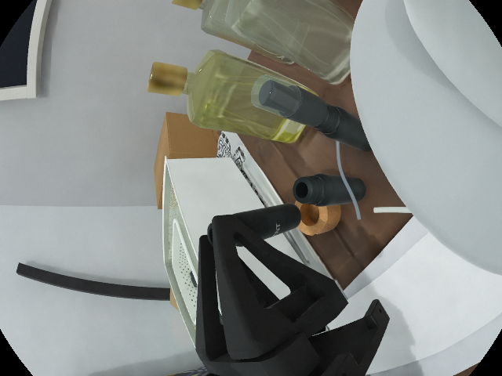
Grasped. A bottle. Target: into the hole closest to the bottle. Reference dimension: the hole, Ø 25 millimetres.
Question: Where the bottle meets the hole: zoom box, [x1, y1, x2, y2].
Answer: [230, 130, 360, 260]
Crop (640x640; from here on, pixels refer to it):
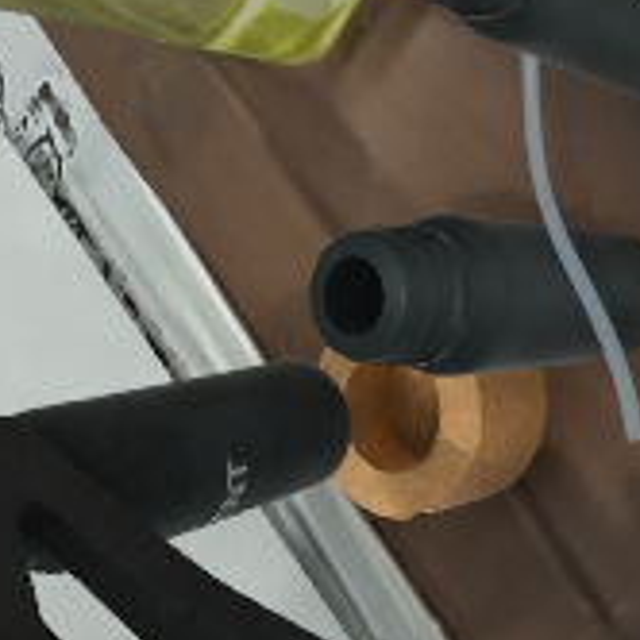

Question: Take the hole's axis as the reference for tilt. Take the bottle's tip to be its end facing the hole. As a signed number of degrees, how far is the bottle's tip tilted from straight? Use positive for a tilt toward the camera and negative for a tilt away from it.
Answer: -7°

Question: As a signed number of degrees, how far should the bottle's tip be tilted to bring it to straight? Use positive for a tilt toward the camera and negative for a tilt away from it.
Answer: +7°

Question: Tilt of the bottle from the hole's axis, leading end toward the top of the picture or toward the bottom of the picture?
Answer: Up

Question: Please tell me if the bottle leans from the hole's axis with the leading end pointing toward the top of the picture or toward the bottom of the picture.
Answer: Up

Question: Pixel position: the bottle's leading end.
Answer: (302, 421)

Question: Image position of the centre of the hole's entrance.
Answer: (389, 410)

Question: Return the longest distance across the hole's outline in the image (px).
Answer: 126

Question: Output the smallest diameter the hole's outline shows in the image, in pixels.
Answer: 97

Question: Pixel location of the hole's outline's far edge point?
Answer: (343, 417)

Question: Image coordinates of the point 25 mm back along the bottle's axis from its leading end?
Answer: (212, 447)

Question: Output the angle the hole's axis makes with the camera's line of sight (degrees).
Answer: 39

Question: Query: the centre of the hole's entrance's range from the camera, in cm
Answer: 19.6 cm

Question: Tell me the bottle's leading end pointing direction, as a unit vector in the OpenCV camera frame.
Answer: [0.74, -0.06, 0.67]

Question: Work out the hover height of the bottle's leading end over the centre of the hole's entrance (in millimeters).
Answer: 23.4

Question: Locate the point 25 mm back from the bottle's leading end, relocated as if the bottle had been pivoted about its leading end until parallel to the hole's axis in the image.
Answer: (198, 434)

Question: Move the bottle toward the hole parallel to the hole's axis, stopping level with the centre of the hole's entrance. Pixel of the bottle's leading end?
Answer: (382, 411)
